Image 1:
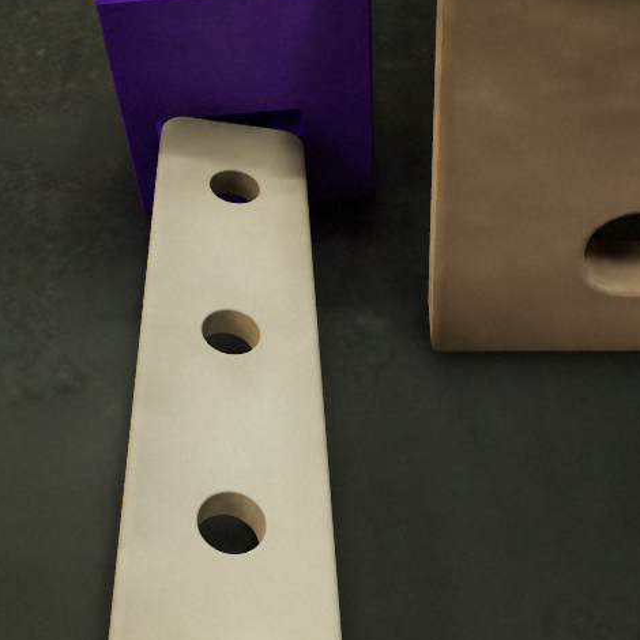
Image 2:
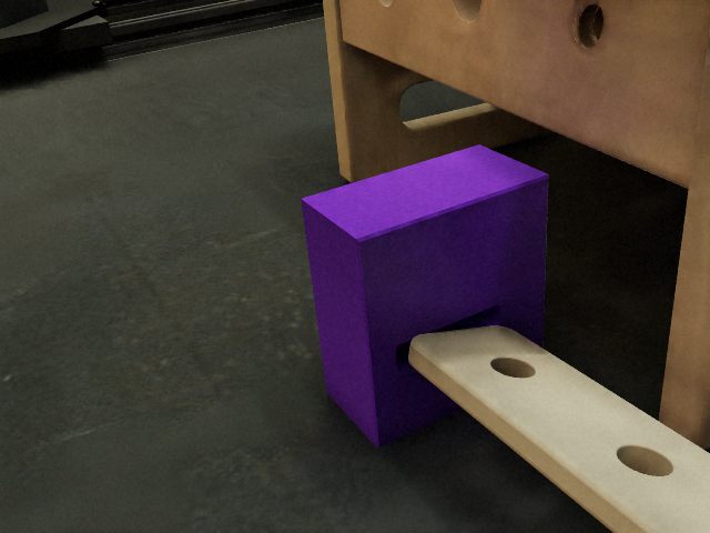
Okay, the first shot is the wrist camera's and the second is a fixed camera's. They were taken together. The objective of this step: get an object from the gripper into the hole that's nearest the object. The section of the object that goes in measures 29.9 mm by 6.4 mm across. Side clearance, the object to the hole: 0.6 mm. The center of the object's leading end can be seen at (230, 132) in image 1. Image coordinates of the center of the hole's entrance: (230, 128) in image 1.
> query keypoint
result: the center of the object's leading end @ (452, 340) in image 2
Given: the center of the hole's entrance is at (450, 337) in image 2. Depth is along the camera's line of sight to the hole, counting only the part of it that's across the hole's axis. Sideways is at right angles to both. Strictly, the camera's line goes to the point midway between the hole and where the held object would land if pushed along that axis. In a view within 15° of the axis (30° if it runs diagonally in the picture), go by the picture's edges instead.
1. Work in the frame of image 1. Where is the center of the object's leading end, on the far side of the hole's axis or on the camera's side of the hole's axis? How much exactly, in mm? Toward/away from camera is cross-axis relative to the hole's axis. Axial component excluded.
0.3 mm to the far side

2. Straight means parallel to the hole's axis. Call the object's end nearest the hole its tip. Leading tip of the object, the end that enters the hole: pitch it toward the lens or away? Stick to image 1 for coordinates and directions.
Toward the lens

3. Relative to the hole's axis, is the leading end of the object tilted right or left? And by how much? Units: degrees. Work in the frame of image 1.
0.5° right

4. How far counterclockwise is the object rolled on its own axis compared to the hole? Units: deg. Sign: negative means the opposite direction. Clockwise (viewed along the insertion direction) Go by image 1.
-14.6
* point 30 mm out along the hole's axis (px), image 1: (230, 228)
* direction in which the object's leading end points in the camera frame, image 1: [0.01, -0.64, 0.77]
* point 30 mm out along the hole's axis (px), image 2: (531, 401)
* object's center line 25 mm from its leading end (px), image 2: (519, 387)
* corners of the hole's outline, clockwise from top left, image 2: (395, 346), (500, 303), (500, 328), (397, 372)
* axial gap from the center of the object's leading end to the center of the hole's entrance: 1.0 mm
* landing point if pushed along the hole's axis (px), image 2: (450, 338)
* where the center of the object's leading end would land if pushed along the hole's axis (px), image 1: (230, 129)

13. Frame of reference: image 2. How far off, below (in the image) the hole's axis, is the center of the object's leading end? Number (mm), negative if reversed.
0.2
